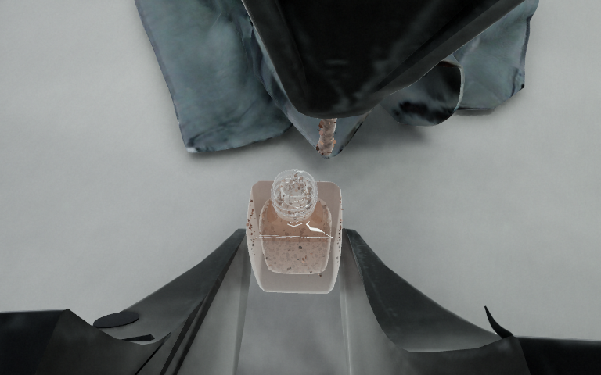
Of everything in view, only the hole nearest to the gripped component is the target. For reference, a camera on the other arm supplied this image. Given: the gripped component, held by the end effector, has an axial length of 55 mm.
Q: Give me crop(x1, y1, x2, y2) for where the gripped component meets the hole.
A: crop(250, 50, 400, 200)
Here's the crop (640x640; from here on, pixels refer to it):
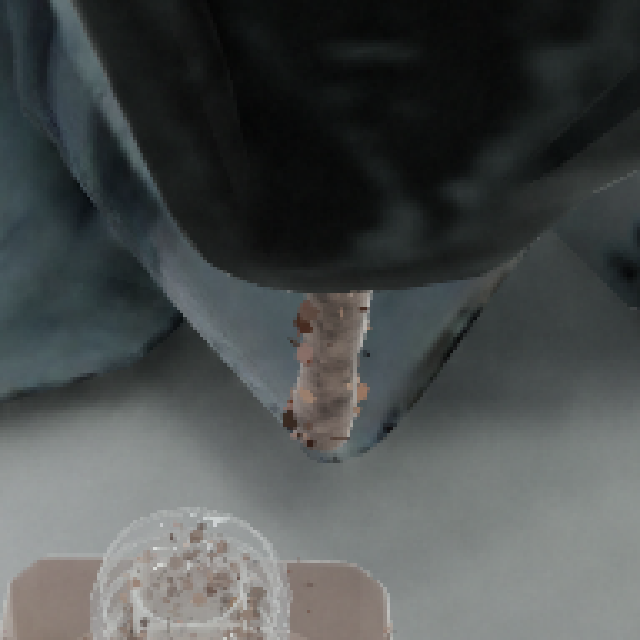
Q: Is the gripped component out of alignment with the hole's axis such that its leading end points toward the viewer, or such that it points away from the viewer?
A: away
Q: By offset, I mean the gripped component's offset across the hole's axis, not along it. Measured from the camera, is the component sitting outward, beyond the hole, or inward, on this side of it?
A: Outward
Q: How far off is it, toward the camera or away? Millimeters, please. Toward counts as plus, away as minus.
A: -5.2 mm
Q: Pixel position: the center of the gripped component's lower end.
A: (315, 430)
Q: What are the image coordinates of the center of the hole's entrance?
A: (189, 575)
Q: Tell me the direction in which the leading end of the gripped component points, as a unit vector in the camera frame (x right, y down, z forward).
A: [-0.01, 0.46, 0.89]
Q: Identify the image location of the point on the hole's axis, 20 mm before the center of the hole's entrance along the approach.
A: (186, 338)
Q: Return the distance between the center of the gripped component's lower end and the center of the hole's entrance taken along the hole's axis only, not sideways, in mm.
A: 7.2 mm
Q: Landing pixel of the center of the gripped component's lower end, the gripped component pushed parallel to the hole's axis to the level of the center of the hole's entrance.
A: (309, 509)
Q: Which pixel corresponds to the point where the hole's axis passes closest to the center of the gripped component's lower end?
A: (188, 498)
